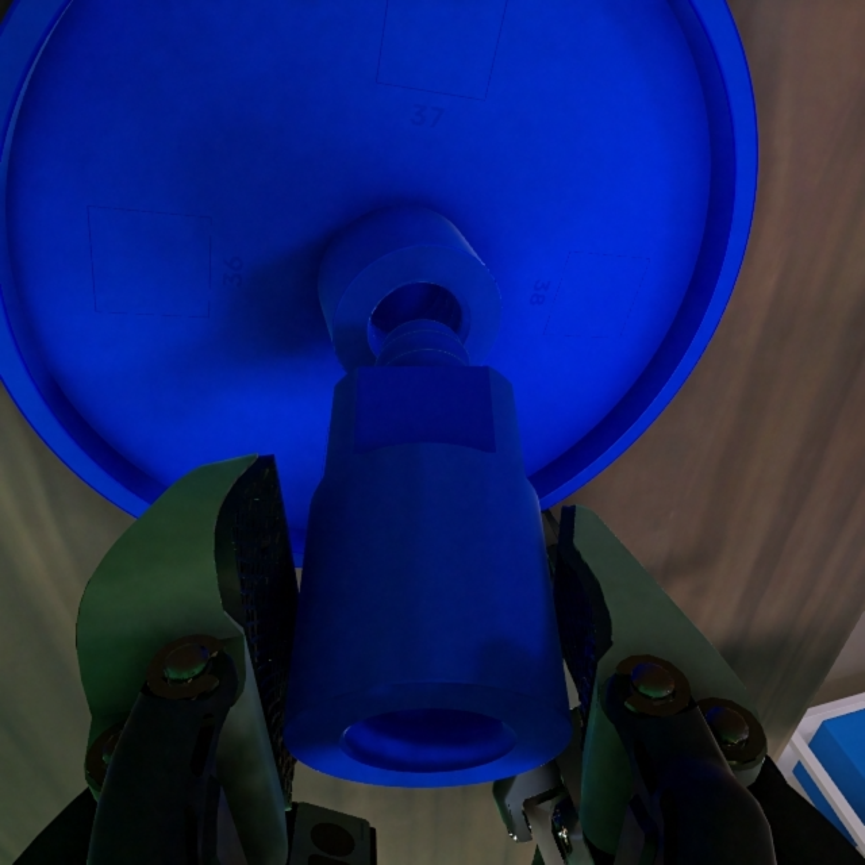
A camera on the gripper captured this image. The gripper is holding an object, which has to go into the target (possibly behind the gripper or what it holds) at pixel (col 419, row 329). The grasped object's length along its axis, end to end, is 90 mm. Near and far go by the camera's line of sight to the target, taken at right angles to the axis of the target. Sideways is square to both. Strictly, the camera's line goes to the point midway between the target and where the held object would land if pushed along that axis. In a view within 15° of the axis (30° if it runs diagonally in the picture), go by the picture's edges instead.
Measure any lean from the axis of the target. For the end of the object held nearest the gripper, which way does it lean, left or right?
left
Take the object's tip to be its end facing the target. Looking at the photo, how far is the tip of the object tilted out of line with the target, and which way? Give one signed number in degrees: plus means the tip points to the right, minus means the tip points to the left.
16°
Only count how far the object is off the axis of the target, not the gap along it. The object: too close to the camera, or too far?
Too close
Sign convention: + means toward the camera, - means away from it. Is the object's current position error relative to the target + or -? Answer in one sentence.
The error is +.
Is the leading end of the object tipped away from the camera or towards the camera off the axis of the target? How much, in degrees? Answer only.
Towards, 3°
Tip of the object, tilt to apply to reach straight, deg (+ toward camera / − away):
-3°
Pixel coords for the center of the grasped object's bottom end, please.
(422, 345)
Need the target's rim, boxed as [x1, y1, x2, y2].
[368, 281, 469, 372]
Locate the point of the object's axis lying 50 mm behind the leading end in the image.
(425, 520)
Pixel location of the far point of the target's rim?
(438, 367)
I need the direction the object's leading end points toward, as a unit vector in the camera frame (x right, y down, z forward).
[-0.02, -0.74, 0.68]
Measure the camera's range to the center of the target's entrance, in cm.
18.0 cm
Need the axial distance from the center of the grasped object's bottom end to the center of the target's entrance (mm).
11.0 mm
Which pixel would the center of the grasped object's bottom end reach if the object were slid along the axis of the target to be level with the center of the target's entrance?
(411, 322)
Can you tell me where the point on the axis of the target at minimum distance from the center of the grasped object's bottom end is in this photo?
(430, 351)
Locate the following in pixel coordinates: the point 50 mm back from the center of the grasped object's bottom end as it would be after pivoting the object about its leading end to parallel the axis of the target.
(491, 484)
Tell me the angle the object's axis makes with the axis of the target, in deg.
17°
